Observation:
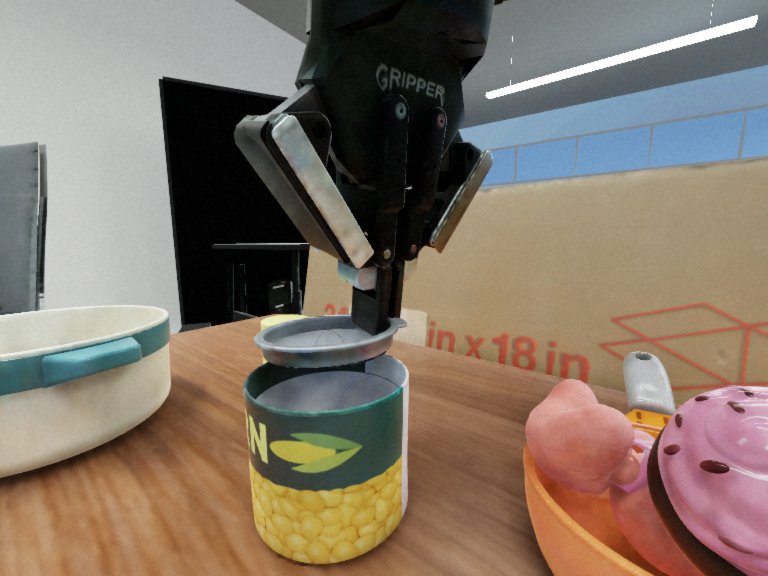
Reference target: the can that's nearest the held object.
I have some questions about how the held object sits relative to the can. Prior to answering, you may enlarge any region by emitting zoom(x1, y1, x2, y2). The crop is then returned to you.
zoom(200, 230, 480, 510)
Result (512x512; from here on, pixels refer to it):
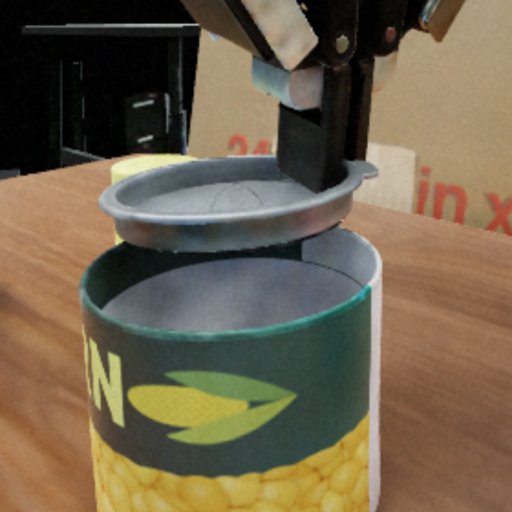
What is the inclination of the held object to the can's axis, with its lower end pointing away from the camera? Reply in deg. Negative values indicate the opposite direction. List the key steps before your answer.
Lower end at (237, 213)
10 mm back along its center line: (235, 176)
If it were straight, that would be at (236, 176)
The difference has a component of 0.1 px away from the camera
At about 0.97 px/mm, that's 0.1 / 0.97 = 0.1 mm
Its top leans asin(0.1 / 10) = 1° that way, so its lower end points towards the camera
So: -1
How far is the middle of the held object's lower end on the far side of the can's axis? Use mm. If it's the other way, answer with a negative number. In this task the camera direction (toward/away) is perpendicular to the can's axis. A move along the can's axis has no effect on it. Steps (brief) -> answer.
Lower end at (237, 213), can at (236, 261)
Gap along the axis ≈ 3.1 mm
Pushed straight in, it lands at (237, 225)
Its miss has a component of 36.0 px away from the camera
Scale that way ≈ 1.47 px/mm
Offset = 36.0 / 1.47 = 24.5 mm
So: 24.5
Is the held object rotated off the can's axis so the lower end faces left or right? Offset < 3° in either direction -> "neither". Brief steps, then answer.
Lower end at (237, 213)
10 mm back along its center line: (235, 176)
If it were straight, that would be at (236, 176)
The difference has a component of 1.0 px left
At about 3.9 px/mm, that's 1.0 / 3.9 = 0.3 mm
Its top leans asin(0.3 / 10) = 2° that way, so its lower end points right
So: neither
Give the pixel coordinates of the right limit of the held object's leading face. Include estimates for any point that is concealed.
(350, 204)
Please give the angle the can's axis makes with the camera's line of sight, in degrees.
68°
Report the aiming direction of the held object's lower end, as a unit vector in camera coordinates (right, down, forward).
[0.03, 0.99, 0.13]
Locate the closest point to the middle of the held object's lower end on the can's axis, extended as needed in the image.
(236, 248)
